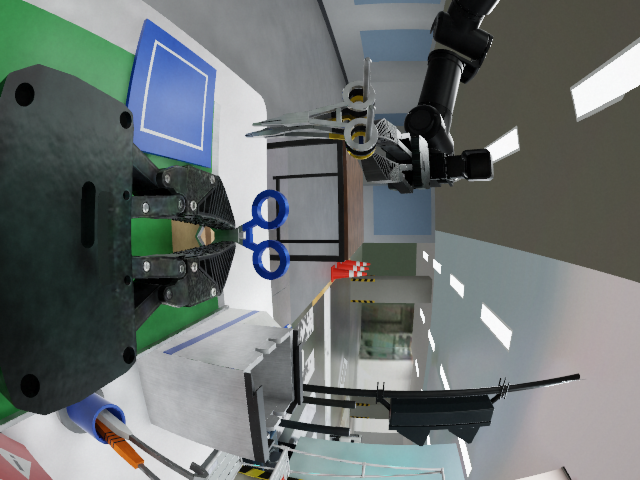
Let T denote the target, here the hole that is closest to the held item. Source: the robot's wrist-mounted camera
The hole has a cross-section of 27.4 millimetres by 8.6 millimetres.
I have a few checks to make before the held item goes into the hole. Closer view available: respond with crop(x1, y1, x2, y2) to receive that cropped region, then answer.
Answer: crop(130, 180, 280, 330)
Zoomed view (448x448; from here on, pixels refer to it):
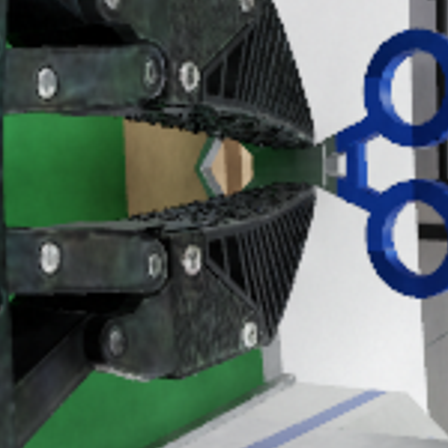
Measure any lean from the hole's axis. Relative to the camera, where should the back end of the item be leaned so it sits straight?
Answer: Away from the camera
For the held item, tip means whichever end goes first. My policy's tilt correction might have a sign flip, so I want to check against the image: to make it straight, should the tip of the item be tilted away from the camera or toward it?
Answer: The tip should be tilted toward the camera.
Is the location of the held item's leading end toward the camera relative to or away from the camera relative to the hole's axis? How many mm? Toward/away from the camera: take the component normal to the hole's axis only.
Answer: Toward, 20.4 mm
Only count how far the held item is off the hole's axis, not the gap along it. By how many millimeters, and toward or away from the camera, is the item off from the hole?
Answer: 20.4 mm toward the camera.
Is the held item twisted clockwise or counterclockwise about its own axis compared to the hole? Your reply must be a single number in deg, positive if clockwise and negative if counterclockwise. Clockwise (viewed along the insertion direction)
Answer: 3
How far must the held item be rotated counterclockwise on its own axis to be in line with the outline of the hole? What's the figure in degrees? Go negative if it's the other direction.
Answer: 3
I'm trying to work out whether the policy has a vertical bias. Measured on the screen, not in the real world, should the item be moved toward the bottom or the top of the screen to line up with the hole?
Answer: Bottom
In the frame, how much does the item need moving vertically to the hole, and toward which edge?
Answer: 2.2 mm, toward the bottom edge
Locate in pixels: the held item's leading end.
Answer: (199, 167)
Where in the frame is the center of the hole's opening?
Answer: (234, 175)
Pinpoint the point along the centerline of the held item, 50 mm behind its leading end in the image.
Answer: (349, 164)
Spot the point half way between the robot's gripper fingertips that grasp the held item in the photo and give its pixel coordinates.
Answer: (289, 165)
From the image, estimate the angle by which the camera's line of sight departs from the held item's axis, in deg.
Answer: 46 degrees
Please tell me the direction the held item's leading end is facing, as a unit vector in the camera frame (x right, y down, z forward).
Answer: [-0.94, 0.01, 0.33]
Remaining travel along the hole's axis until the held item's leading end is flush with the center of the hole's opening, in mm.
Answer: 2.7 mm
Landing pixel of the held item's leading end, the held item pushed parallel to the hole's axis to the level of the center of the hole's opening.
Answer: (191, 168)
